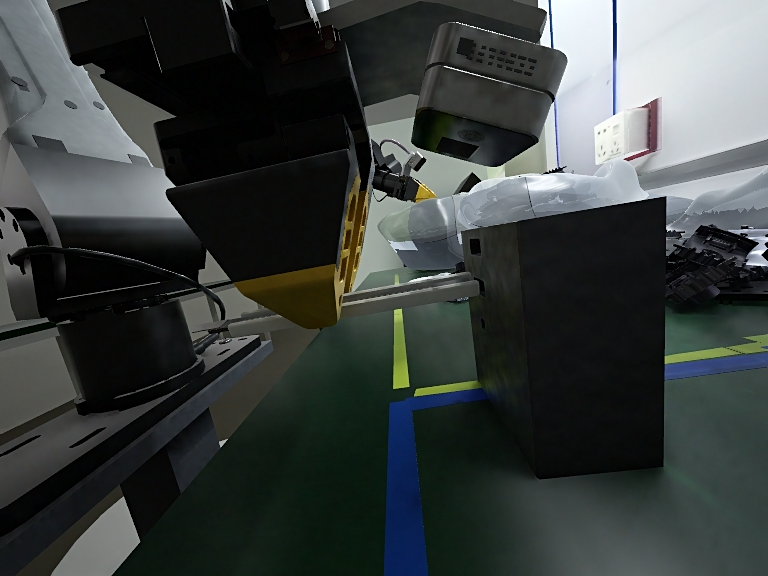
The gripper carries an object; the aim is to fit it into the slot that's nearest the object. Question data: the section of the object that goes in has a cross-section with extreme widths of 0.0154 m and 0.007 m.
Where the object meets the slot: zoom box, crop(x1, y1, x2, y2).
crop(350, 180, 530, 360)
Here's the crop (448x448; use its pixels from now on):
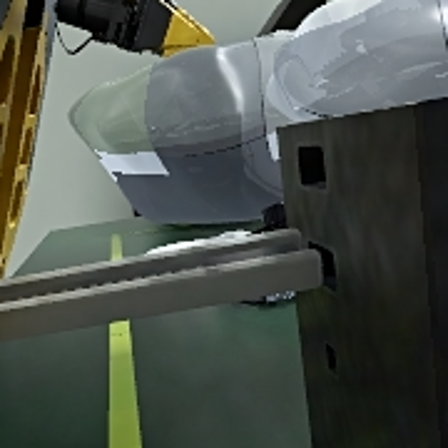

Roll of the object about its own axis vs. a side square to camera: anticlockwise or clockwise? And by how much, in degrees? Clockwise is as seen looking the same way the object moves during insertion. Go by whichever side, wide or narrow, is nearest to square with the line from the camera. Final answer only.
Clockwise, 24°

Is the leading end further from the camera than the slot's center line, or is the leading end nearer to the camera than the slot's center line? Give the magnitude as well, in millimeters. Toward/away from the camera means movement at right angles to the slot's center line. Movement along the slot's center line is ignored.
Nearer, 4.5 mm

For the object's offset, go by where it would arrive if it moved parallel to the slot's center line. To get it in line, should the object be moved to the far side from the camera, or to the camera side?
To the far side from the camera, 4.5 mm.

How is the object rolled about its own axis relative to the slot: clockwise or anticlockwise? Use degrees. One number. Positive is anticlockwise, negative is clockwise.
-12

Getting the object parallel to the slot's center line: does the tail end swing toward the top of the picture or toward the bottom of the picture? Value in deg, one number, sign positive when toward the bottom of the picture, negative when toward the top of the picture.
-1

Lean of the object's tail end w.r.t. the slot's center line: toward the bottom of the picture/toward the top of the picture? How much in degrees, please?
Down, 1°

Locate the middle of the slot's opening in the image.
(321, 265)

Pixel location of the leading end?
(311, 255)

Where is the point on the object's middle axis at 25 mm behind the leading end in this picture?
(175, 279)

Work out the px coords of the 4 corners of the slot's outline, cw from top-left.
(306, 240), (333, 251), (337, 293), (311, 277)

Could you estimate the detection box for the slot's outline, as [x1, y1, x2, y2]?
[306, 240, 337, 293]

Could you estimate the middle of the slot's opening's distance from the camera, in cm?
13.3 cm

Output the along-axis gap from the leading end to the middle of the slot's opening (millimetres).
2.8 mm

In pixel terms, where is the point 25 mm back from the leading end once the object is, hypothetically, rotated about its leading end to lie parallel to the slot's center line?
(175, 275)

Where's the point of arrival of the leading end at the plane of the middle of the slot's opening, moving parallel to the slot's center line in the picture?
(326, 252)
